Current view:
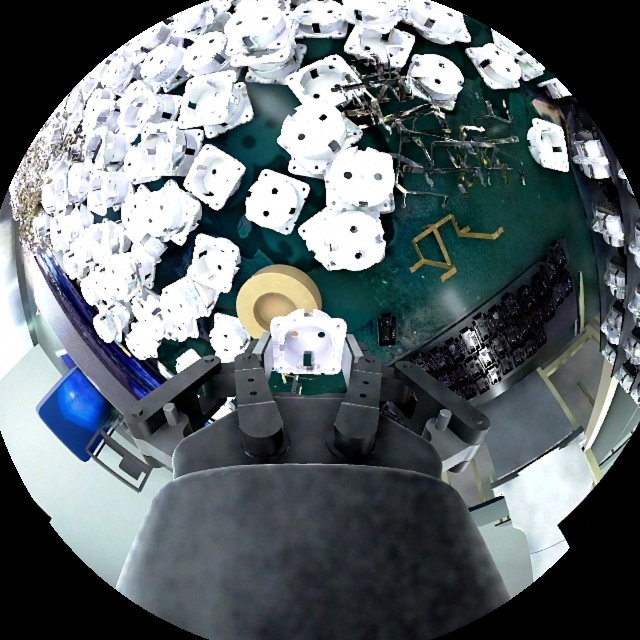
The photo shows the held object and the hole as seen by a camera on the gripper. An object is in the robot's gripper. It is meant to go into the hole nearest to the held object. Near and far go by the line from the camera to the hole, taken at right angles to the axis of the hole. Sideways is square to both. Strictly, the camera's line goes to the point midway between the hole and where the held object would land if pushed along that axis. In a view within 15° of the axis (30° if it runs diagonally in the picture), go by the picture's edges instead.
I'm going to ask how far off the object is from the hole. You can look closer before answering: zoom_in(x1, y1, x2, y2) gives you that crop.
zoom_in(240, 220, 440, 420)
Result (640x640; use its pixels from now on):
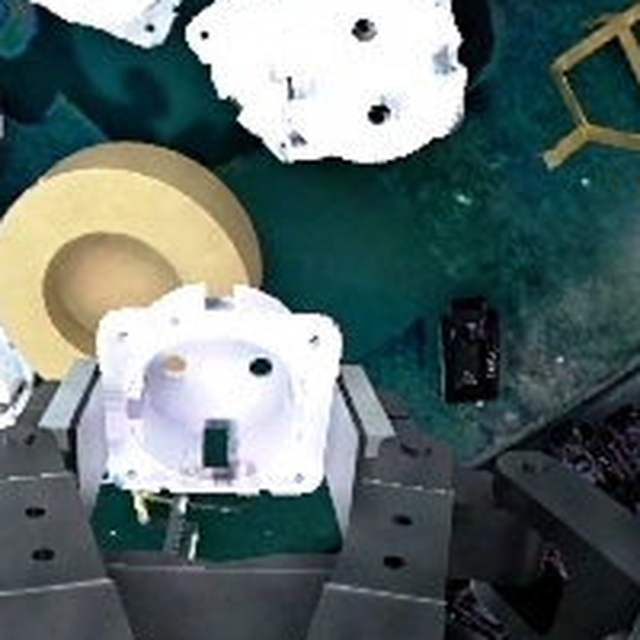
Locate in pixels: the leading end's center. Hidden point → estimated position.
(217, 363)
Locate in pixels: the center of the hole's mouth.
(113, 301)
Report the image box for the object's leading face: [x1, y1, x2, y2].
[126, 281, 309, 435]
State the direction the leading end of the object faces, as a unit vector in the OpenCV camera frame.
[-0.04, -0.50, 0.87]
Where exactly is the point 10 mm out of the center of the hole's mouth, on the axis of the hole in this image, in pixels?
(103, 319)
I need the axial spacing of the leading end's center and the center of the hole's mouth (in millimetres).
36 mm
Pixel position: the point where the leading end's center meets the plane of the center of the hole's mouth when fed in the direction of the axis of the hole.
(239, 288)
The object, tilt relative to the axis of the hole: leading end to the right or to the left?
left
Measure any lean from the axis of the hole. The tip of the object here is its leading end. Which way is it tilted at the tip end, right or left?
left
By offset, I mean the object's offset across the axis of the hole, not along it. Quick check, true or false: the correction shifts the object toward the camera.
False
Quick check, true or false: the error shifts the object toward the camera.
True
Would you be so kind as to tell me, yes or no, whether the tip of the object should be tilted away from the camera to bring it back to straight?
No
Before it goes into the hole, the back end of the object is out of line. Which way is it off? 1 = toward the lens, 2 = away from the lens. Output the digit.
1
